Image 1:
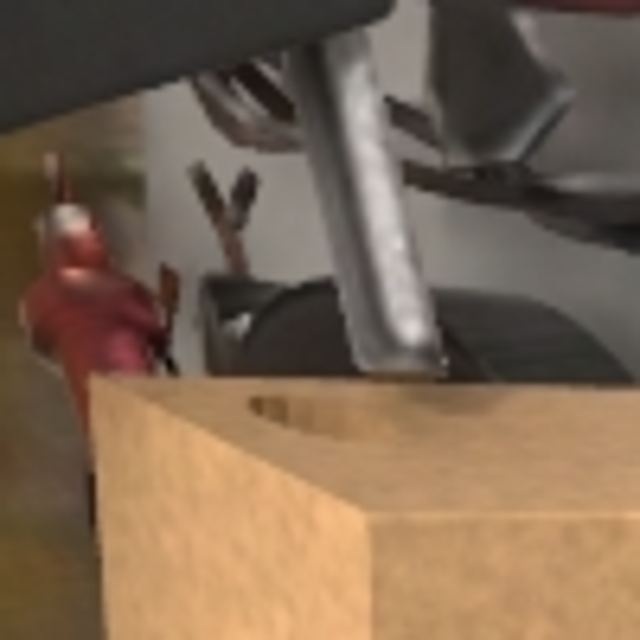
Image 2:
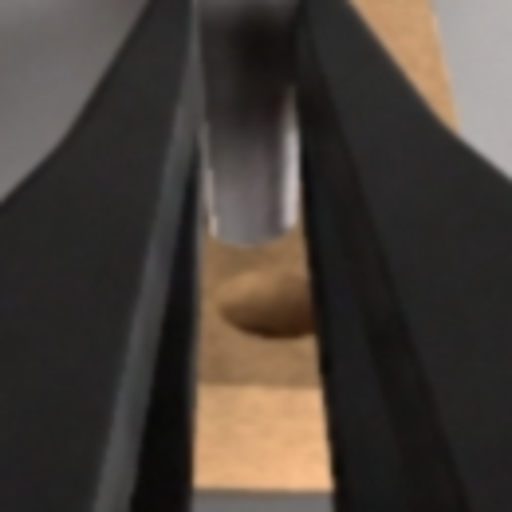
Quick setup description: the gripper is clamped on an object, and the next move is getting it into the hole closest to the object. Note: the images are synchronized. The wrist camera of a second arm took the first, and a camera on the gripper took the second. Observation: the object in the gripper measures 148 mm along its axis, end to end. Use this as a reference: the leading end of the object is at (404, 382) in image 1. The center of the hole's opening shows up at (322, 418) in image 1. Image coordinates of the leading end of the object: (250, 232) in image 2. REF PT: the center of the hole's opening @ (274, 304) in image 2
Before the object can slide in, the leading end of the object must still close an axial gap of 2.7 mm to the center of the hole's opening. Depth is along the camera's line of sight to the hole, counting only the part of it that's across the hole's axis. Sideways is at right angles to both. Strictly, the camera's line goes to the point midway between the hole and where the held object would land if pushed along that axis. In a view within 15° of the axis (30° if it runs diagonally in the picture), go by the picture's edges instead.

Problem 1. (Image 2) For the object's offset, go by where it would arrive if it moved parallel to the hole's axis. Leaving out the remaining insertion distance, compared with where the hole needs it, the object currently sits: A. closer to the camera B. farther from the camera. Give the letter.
B
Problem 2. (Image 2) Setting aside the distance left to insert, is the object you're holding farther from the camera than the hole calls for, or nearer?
Farther
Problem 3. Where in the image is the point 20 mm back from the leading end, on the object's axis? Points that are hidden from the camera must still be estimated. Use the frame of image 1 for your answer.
(352, 157)
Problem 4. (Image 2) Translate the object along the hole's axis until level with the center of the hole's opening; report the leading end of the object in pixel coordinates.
(246, 244)
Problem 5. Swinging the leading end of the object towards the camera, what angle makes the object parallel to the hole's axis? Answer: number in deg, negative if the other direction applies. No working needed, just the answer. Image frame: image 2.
8
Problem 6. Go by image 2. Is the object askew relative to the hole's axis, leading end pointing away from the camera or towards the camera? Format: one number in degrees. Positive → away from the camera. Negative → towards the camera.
8
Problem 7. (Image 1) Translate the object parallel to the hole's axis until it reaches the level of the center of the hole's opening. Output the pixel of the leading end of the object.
(405, 410)
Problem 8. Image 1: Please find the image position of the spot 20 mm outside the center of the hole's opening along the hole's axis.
(312, 195)
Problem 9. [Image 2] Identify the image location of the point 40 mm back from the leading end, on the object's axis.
(243, 36)
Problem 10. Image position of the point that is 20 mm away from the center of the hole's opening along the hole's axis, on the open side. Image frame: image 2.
(311, 215)
